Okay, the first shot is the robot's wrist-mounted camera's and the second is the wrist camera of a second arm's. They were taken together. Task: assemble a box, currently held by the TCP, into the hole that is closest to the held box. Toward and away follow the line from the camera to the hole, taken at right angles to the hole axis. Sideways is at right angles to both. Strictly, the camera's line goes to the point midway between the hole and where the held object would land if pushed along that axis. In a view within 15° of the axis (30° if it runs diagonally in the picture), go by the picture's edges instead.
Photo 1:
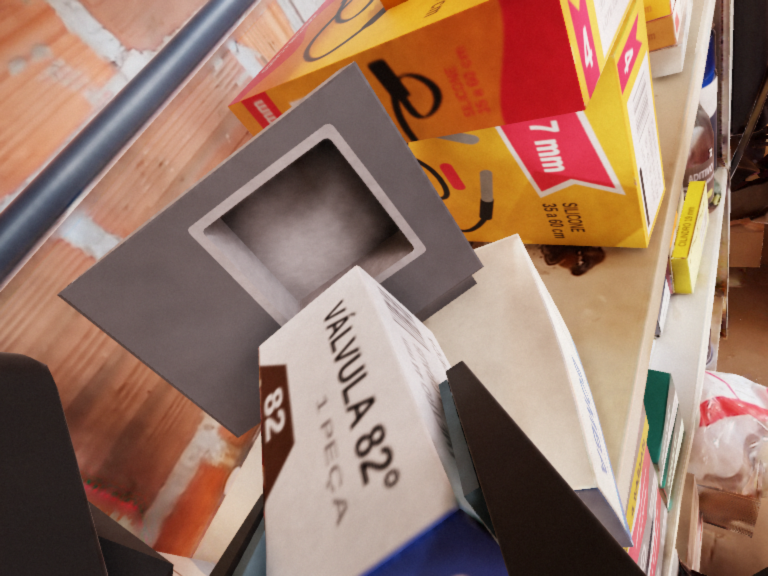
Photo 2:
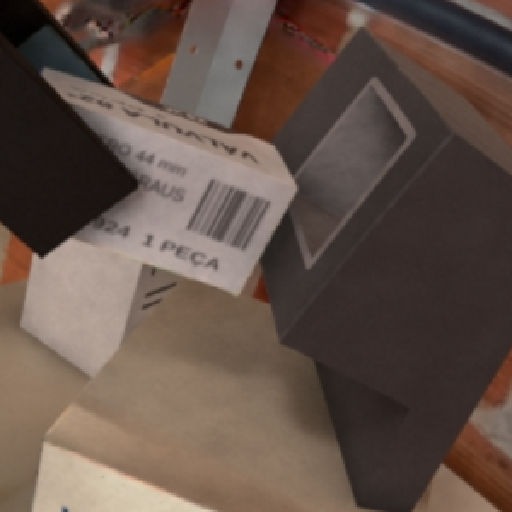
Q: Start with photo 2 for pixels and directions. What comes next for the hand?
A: Tilt the box's back end 5.3° toward the top of the picture, pivoting on its leading end. Roll it 4.9° clockwise, as seen from its back end. Shift the box 23.5 mm toward the top of the picture and 16.7 mm nearer to the camera. Then push it straight in.
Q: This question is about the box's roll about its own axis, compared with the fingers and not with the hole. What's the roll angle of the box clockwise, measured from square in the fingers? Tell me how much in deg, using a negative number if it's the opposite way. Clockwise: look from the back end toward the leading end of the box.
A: -5.4
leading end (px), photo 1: (349, 339)
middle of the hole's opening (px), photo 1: (314, 240)
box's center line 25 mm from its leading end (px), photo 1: (366, 399)
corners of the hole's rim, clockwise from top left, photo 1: (201, 231), (331, 131), (414, 249), (299, 332)
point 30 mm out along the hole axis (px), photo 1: (318, 285)
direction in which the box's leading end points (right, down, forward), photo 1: [-0.23, -0.47, 0.85]
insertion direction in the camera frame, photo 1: [-0.18, -0.41, 0.90]
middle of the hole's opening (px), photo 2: (342, 166)
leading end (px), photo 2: (257, 218)
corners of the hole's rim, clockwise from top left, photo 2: (371, 84), (410, 139), (311, 258), (288, 189)
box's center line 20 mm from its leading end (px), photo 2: (191, 192)
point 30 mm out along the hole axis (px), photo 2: (244, 109)
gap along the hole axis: 6.5 mm
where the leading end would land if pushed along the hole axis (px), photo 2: (277, 228)
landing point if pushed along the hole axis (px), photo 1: (347, 328)
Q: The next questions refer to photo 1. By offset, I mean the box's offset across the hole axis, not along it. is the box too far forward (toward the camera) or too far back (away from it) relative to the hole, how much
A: too far back, 28.4 mm
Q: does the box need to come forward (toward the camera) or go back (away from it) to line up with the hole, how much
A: forward, 28.4 mm
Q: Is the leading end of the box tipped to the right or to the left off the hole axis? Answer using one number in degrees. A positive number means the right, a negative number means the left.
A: -2.8
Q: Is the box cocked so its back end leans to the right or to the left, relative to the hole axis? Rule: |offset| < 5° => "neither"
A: neither
